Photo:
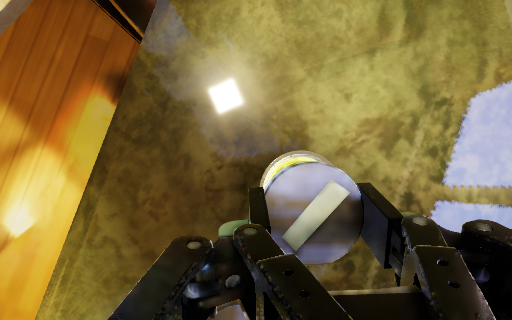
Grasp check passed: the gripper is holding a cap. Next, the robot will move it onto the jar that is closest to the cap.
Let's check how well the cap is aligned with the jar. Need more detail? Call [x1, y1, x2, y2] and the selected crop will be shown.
[220, 110, 430, 320]
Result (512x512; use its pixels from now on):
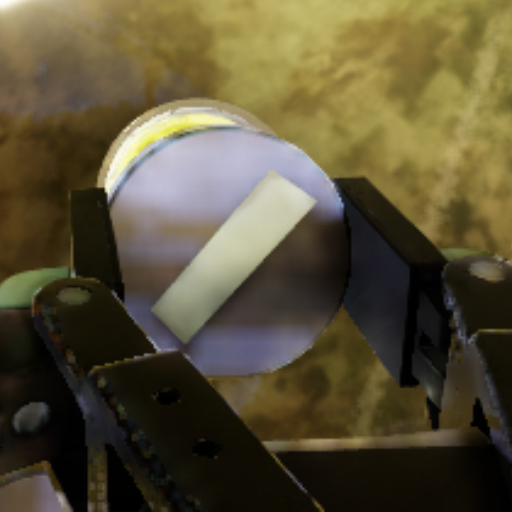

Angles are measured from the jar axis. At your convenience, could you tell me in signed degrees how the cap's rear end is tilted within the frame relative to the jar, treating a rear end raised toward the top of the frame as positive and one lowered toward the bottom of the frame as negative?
-3°

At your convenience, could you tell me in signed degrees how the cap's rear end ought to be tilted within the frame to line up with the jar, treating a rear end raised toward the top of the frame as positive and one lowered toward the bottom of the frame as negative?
+3°

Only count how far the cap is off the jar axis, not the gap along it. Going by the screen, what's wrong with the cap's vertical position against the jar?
It's low

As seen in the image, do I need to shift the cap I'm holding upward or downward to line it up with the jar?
upward

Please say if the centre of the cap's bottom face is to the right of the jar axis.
Yes
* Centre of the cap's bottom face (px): [217, 243]
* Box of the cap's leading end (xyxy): [97, 123, 337, 363]
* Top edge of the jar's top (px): [201, 100]
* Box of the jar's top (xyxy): [102, 102, 303, 301]
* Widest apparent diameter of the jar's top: 204 px
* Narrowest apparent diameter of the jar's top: 199 px
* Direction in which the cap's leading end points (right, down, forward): [-0.01, 0.01, 1.00]
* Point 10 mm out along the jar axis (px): [206, 203]
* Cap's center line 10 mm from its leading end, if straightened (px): [223, 247]
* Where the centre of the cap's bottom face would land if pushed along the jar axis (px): [215, 241]
